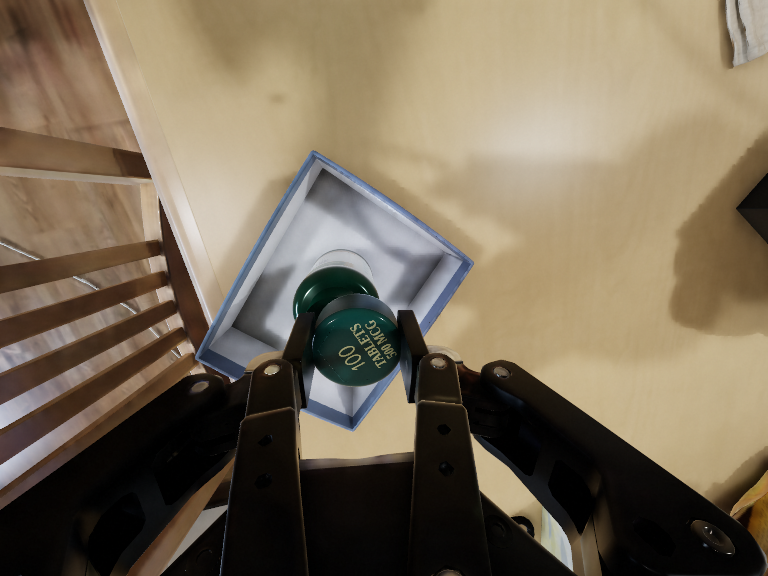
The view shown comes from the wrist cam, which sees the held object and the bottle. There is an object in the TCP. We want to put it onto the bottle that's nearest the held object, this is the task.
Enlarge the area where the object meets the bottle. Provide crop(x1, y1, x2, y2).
crop(290, 230, 470, 410)
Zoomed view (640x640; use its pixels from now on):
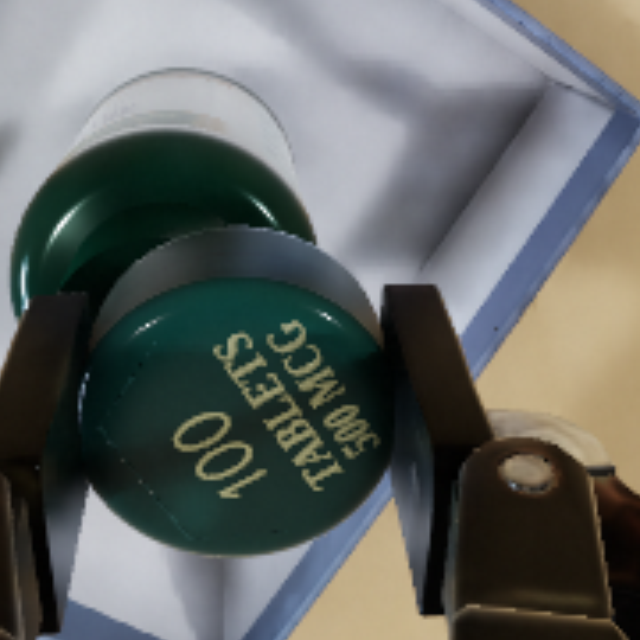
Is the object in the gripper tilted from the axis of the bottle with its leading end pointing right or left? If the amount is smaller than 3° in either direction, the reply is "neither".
neither
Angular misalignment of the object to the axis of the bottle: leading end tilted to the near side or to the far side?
near side
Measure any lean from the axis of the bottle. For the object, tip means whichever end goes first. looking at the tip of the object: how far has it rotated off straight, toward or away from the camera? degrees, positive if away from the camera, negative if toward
-6.7°
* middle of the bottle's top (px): (158, 345)
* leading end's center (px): (238, 358)
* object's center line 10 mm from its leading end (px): (238, 398)
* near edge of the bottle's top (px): (163, 238)
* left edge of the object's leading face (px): (90, 351)
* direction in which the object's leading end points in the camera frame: [-0.08, -0.37, 0.92]
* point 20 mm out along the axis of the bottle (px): (148, 410)
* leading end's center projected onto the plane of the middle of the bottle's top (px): (238, 344)
